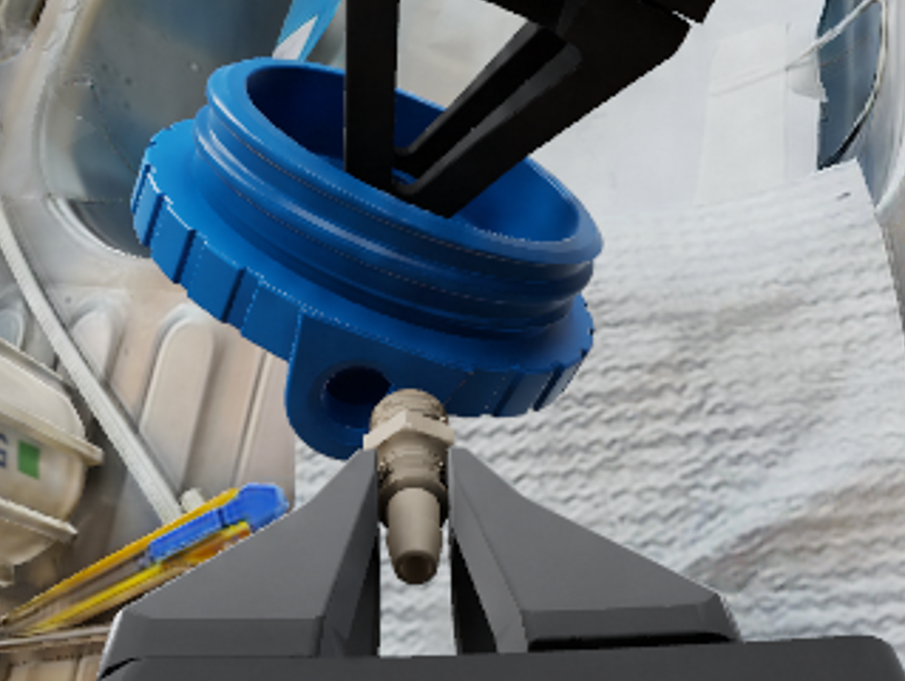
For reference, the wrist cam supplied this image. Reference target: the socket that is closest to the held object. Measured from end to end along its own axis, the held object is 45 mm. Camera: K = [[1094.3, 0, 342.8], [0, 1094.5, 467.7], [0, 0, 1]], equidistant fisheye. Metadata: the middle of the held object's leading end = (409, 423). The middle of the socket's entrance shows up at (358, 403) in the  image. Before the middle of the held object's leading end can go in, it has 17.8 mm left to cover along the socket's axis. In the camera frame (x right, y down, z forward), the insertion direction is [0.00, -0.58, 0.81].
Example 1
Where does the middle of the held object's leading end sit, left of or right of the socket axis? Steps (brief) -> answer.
Leading end at (409, 423), socket at (358, 403)
Gap along the axis ≈ 17.8 mm
Pushed straight in, it lands at (404, 370)
Its miss has a component of 47.7 px right
Scale that way ≈ 5.39 px/mm
Offset = 47.7 / 5.39 = 8.8 mm
So: Right
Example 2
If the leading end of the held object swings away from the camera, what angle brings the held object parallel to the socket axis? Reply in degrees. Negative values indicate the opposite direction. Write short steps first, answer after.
If it were straight, the held object would be seen about 34° from end-on
It's seen about 26° from end-on
Its back end leans 34 - 26 = 8° toward the camera, so its leading end points away from the camera
So: -8
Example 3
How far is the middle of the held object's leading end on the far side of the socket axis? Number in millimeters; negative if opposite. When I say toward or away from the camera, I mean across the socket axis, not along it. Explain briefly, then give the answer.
Leading end at (409, 423), socket at (358, 403)
Gap along the axis ≈ 17.8 mm
Pushed straight in, it lands at (404, 370)
Its miss has a component of 30.6 px toward the camera
Scale that way ≈ 4.59 px/mm
Offset = 30.6 / 4.59 = 6.7 mm
So: -6.7
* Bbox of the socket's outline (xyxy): [312, 363, 404, 441]
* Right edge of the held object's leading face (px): (448, 421)
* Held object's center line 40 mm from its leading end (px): (415, 550)
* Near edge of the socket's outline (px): (355, 363)
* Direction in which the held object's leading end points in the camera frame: [0.03, -0.47, 0.88]
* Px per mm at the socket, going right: 5.3
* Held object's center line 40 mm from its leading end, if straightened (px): (423, 580)
